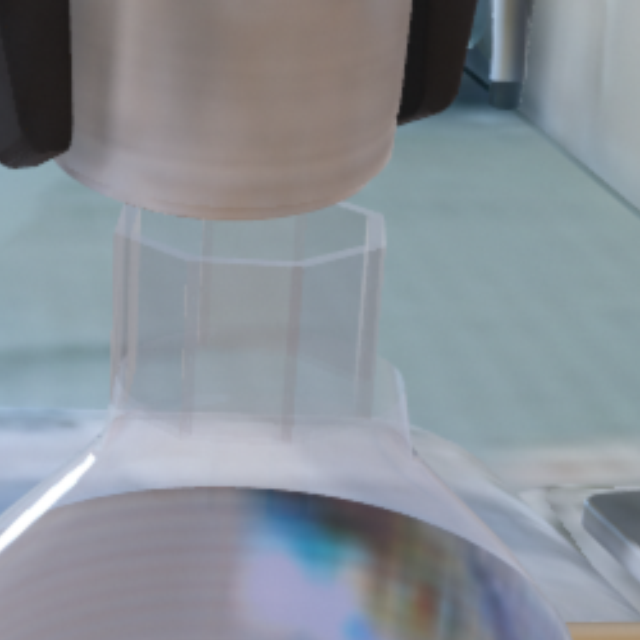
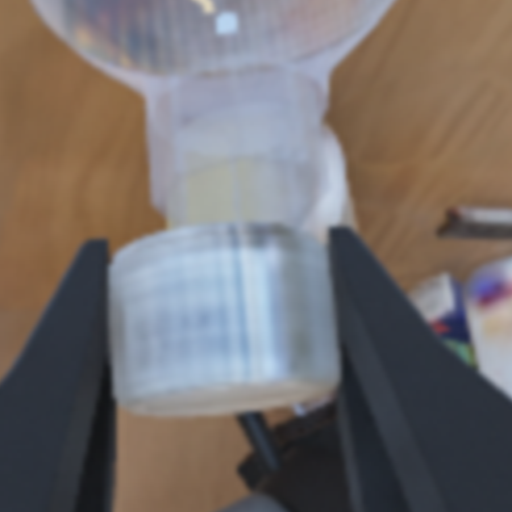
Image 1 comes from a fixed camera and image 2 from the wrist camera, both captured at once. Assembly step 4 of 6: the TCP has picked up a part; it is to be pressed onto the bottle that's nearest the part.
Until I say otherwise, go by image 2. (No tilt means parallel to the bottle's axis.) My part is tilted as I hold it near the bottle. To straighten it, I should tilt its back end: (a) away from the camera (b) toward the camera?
b
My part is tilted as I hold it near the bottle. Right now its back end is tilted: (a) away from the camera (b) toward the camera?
a
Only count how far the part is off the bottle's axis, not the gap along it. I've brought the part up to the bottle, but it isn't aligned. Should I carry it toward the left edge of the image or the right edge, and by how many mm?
The right edge, 4.2 mm
